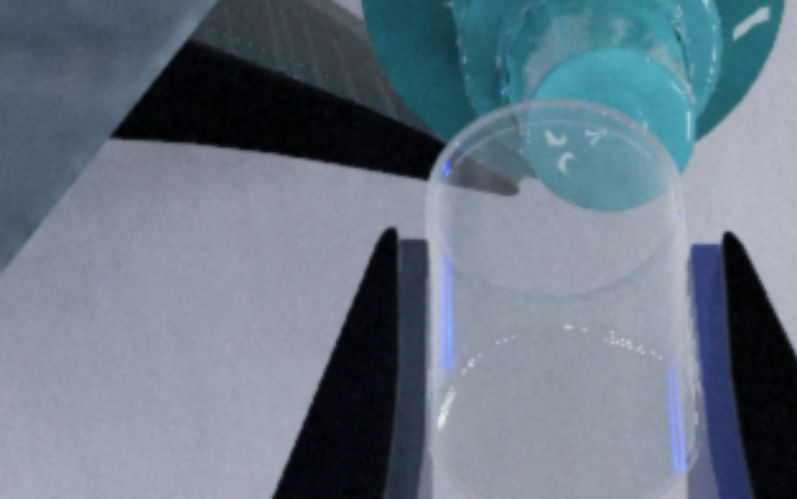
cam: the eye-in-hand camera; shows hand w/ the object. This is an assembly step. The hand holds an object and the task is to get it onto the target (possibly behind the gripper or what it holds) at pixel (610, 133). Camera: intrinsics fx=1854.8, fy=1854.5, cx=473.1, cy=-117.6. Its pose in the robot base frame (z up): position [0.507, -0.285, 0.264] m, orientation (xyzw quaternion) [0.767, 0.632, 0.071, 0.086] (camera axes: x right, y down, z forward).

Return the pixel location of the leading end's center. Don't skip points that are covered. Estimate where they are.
(554, 202)

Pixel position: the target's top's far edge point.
(622, 214)

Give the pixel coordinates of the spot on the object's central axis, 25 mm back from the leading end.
(564, 433)

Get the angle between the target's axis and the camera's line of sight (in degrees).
21 degrees

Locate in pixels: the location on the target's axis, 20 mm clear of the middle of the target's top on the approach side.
(630, 230)

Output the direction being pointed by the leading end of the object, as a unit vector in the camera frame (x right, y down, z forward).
[0.01, -0.48, 0.88]

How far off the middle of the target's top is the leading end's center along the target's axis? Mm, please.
6.3 mm

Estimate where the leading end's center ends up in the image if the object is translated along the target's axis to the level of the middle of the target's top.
(551, 173)

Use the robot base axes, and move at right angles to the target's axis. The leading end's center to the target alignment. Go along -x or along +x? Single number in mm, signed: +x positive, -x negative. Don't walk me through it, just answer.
-2.5

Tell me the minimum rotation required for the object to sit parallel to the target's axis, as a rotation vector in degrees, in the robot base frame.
[-4, -15, 0]

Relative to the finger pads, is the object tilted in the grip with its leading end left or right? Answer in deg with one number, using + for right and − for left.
0

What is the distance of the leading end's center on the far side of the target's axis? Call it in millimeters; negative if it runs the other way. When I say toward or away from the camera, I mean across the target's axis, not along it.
2.7

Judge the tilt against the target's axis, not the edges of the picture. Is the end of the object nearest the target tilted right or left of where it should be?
right

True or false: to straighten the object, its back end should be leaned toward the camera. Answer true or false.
true
